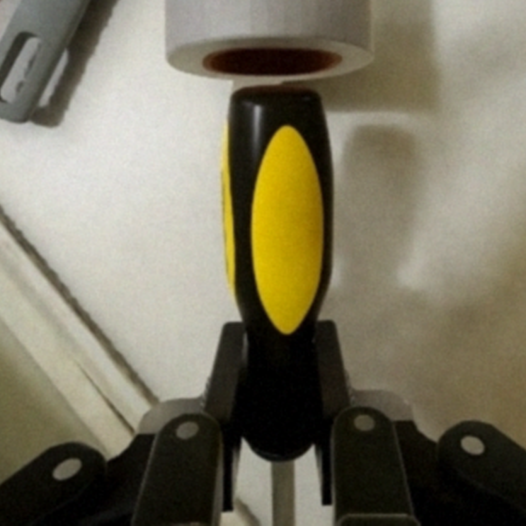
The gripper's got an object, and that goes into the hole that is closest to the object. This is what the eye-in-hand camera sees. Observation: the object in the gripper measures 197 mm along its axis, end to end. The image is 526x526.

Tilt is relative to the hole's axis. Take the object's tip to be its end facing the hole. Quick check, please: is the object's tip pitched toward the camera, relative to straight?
Yes

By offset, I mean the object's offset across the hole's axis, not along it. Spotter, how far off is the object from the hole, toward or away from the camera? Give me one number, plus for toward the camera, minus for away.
+8.1 mm

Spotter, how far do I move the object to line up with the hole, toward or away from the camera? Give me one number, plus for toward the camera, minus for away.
-8.1 mm
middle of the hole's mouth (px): (272, 63)
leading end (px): (275, 85)
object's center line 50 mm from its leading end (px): (279, 278)
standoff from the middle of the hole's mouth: 7.0 mm
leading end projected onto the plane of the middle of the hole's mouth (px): (274, 56)
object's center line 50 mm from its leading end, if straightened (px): (281, 300)
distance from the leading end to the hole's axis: 8.1 mm
